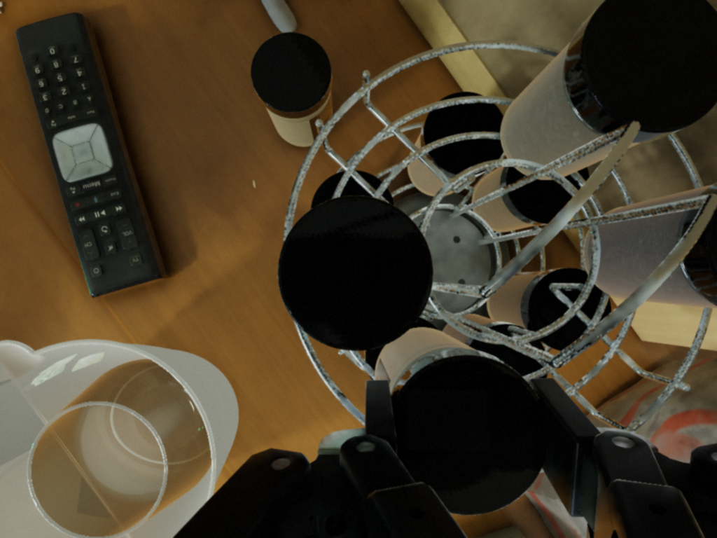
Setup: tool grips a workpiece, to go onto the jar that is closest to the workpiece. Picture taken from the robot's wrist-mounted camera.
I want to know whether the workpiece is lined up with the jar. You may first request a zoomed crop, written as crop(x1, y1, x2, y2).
crop(330, 280, 570, 520)
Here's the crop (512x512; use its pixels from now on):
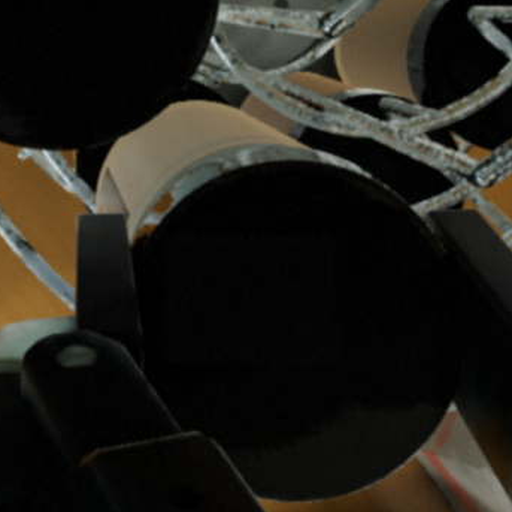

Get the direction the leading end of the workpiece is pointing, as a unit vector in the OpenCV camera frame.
[0.04, 0.00, 1.00]

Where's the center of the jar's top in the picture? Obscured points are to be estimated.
(264, 286)

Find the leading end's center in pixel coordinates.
(279, 304)

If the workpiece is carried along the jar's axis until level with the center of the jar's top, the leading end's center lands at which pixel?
(267, 289)

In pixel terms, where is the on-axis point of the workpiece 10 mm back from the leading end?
(290, 326)

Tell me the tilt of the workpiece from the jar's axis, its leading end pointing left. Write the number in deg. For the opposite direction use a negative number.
-3

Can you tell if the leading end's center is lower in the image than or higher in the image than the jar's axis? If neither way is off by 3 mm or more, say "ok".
ok

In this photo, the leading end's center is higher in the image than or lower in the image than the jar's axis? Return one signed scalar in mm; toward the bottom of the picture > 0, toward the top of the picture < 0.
0.4
